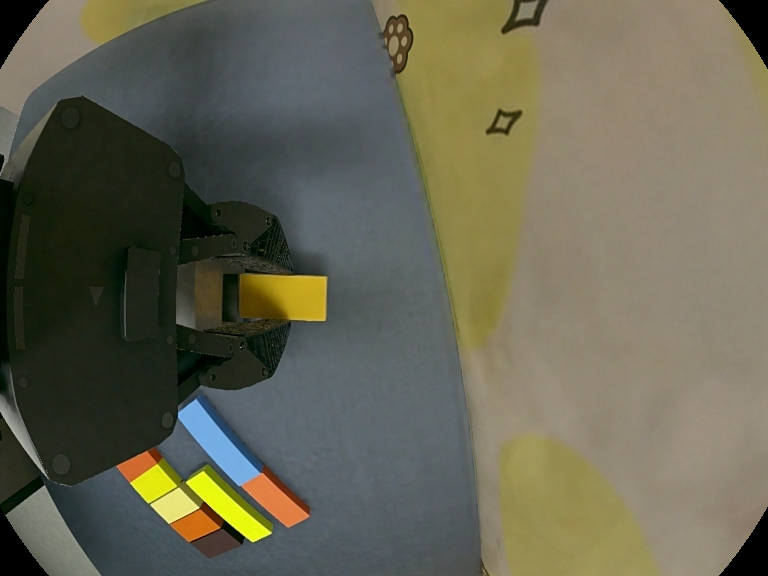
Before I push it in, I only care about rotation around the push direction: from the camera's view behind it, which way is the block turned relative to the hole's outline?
Counterclockwise

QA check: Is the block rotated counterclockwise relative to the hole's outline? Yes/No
Yes

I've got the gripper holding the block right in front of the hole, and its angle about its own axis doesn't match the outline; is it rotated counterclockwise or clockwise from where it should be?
It's rotated 5° counterclockwise from where it should be.

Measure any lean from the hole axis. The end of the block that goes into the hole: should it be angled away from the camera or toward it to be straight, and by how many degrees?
Away from the camera, 11°

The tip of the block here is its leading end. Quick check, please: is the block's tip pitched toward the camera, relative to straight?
Yes

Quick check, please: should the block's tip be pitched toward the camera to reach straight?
No

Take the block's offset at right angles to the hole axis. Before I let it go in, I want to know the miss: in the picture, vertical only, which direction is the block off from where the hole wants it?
Up

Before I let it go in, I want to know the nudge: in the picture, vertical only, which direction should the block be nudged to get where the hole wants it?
Down

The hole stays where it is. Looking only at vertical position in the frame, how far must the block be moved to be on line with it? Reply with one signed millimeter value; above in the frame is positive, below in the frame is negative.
-3.0 mm

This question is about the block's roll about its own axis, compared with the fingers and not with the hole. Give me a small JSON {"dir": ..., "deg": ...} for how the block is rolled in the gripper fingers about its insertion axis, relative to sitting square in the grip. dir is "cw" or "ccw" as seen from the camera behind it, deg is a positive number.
{"dir": "ccw", "deg": 5}

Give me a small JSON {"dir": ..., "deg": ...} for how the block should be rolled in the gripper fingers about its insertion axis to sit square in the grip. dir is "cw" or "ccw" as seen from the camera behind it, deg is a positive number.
{"dir": "cw", "deg": 5}

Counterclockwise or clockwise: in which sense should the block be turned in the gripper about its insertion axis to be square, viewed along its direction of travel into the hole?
Clockwise

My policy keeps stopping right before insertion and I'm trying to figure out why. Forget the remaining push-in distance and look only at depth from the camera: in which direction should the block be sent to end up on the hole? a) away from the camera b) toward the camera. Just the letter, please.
b

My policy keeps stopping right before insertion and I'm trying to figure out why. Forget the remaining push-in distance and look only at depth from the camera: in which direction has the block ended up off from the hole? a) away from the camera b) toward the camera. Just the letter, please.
a
